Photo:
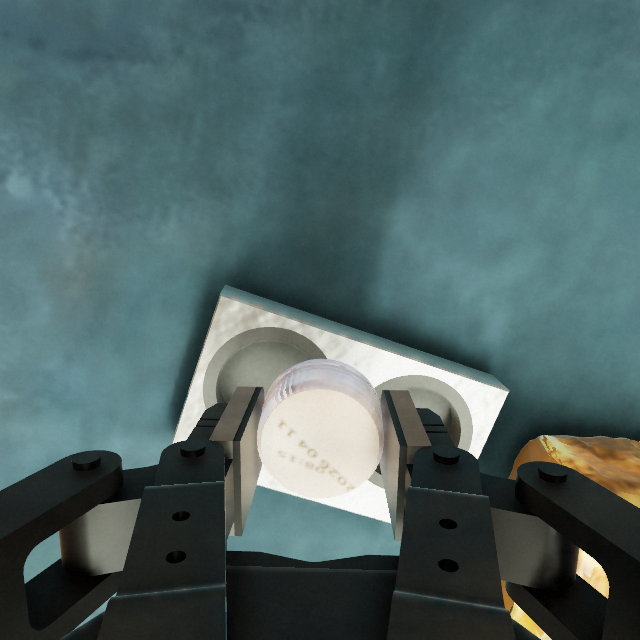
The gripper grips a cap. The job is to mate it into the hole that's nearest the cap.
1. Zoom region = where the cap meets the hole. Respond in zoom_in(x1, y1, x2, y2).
zoom_in(100, 270, 430, 600)
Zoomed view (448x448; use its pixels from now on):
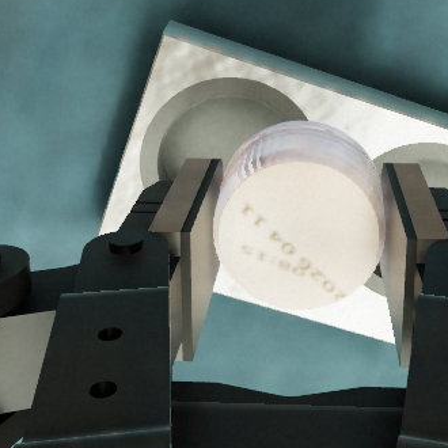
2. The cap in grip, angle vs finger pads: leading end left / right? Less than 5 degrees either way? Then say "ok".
ok
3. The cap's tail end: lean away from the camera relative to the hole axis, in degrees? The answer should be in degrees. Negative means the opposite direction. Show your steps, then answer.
If it were straight, the cap would be seen about 24° from end-on
It's seen about 23° from end-on
Its tail end leans 24 - 23 = 1° closer to the camera, so its leading end points farther from the camera
Answer: -1
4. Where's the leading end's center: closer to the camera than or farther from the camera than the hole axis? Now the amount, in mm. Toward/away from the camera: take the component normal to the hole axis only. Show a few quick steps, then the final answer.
Leading end at [301, 197], hole at [230, 164]
Gap along the axis ≈ 22.4 mm
Pushed straight in, it lands at [294, 158]
Its miss has a component of 2.5 px closer to the camera
Scale that way ≈ 4.03 px/mm
Offset = 2.5 / 4.03 = 0.6 mm
Answer: closer, 0.6 mm
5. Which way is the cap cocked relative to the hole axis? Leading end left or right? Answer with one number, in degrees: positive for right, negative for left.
5
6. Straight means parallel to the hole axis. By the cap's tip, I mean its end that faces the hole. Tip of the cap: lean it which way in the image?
Left
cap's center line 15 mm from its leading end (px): [300, 228]
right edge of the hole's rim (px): [303, 160]
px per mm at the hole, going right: 4.3
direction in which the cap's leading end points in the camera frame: [0.02, -0.22, 0.98]
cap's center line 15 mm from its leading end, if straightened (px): [306, 230]
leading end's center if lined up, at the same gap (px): [228, 204]
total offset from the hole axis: 15.0 mm
